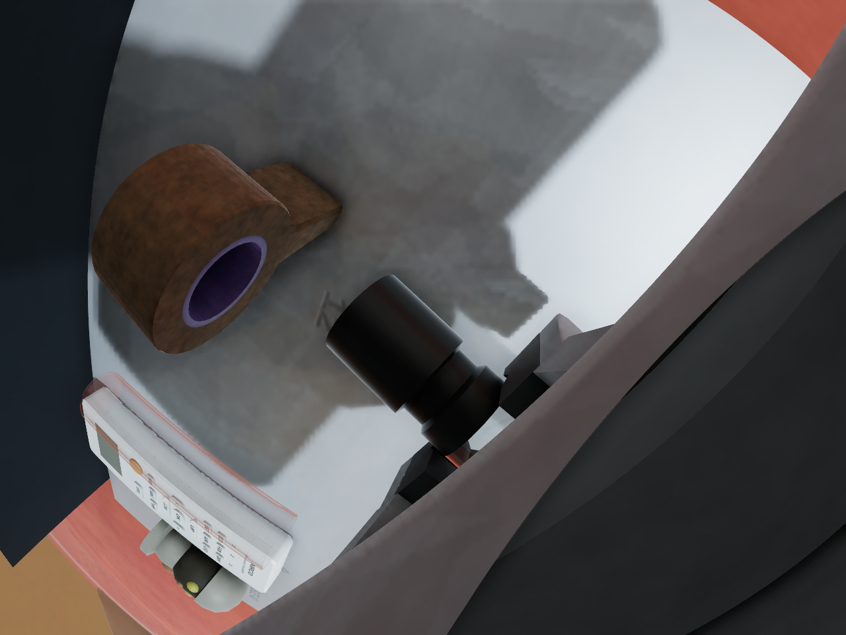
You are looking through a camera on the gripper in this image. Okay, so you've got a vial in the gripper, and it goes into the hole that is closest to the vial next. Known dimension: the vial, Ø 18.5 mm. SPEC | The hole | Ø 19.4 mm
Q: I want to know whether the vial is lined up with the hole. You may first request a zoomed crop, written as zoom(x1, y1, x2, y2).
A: zoom(80, 0, 600, 520)
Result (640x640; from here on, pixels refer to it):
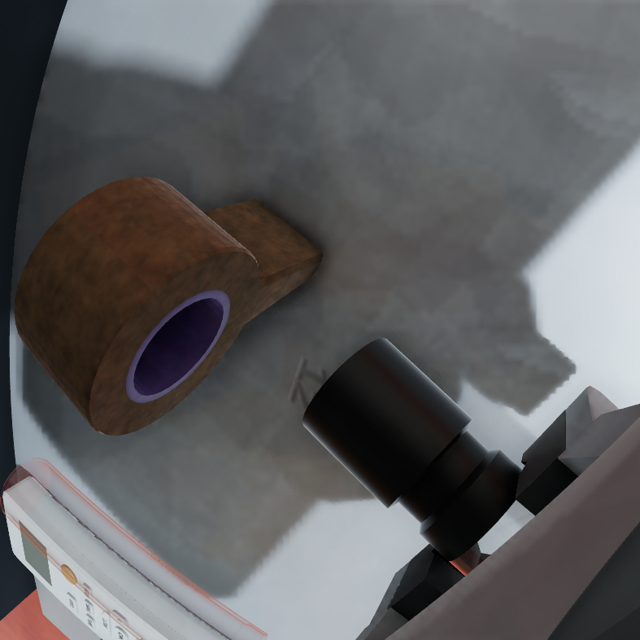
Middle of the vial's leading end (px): (346, 383)
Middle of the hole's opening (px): (179, 348)
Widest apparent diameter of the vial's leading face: 119 px
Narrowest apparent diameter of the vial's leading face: 29 px
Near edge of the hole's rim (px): (156, 333)
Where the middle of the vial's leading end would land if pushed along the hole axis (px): (239, 290)
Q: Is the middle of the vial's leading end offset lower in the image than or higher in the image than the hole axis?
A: Higher
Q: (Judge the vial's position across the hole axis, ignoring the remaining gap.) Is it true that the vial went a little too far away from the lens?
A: Yes
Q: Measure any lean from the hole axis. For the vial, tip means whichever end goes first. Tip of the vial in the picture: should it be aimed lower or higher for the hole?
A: lower
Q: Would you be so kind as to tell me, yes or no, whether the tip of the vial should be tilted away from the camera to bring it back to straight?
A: No
